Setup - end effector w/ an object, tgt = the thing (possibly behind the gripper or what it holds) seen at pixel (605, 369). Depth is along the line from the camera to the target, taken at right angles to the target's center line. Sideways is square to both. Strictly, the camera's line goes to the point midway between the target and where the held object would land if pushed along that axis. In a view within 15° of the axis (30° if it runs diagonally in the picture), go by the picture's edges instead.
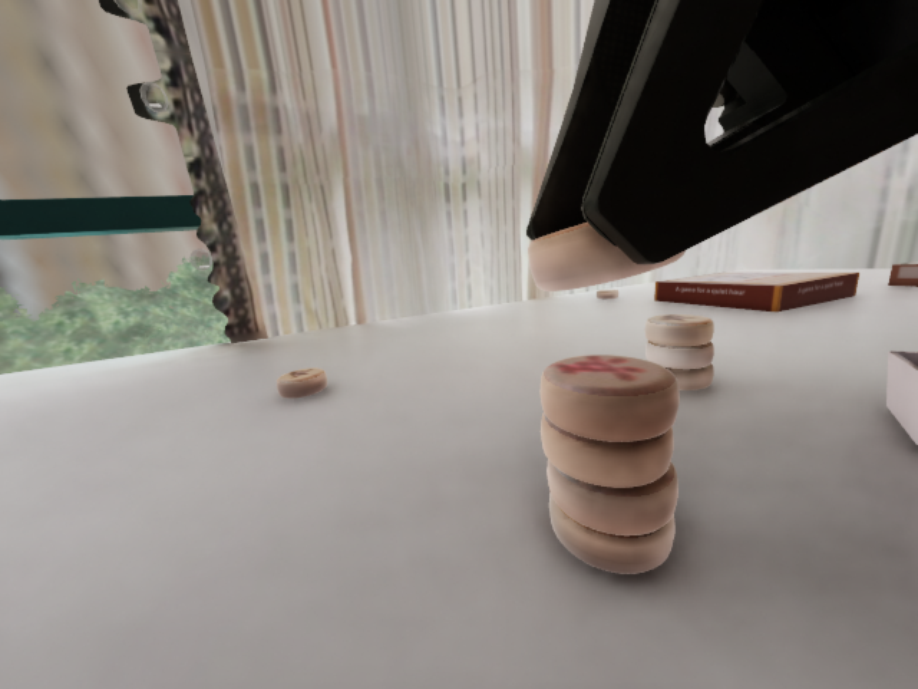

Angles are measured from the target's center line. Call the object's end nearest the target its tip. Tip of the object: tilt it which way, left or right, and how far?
11° to the left
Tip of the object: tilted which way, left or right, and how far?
11° to the right
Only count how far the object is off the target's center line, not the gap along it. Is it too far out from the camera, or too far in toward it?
Too far in toward the camera, 2 mm.
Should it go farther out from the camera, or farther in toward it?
Farther out from the camera, 2 mm.
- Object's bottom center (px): [606, 274]
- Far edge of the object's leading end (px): [605, 267]
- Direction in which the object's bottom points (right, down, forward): [0.27, 0.94, 0.20]
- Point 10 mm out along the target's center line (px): [605, 323]
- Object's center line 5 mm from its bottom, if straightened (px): [606, 247]
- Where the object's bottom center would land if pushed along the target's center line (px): [604, 373]
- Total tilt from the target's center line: 11°
